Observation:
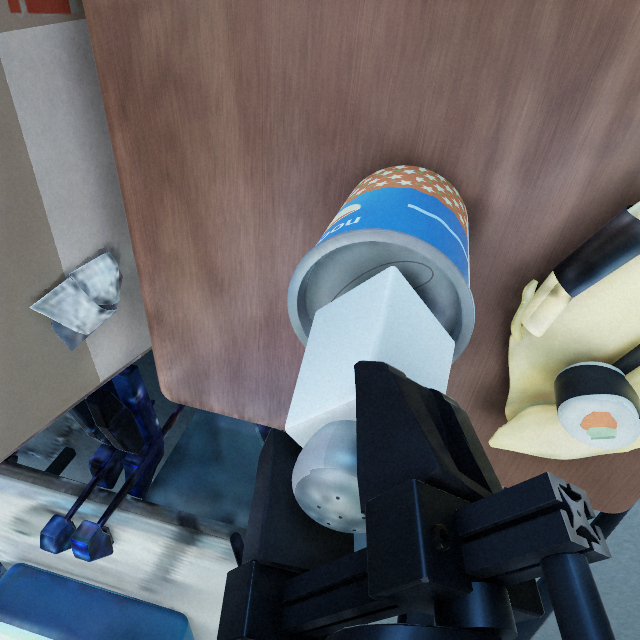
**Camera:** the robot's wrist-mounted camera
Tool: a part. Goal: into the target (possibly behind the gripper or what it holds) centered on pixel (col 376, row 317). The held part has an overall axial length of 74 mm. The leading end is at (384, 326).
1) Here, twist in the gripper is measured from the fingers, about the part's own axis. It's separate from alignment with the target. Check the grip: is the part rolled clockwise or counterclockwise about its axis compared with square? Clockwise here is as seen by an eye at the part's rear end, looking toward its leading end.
clockwise
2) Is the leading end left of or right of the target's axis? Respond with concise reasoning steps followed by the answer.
Leading end at (384, 326), target at (376, 317)
Gap along the axis ≈ 3.4 mm
Pushed straight in, it lands at (385, 320)
Its miss has a component of 9.8 px right
Scale that way ≈ 2.84 px/mm
Offset = 9.8 / 2.84 = 3.5 mm
=> right
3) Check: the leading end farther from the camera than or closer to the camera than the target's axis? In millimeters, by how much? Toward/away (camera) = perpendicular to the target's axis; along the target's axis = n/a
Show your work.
Leading end at (384, 326), target at (376, 317)
Gap along the axis ≈ 3.4 mm
Pushed straight in, it lands at (385, 320)
Its miss has a component of 1.2 px farther from the camera
Scale that way ≈ 2.29 px/mm
Offset = 1.2 / 2.29 = 0.5 mm
=> farther, 0.5 mm
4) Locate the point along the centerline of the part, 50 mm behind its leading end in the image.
(358, 434)
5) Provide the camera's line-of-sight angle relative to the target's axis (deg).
36 degrees
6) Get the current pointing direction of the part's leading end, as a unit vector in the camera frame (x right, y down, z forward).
[0.25, -0.56, 0.79]
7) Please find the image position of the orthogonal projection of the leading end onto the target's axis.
(374, 322)
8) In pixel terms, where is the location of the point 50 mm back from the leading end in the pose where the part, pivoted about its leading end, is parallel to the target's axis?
(358, 436)
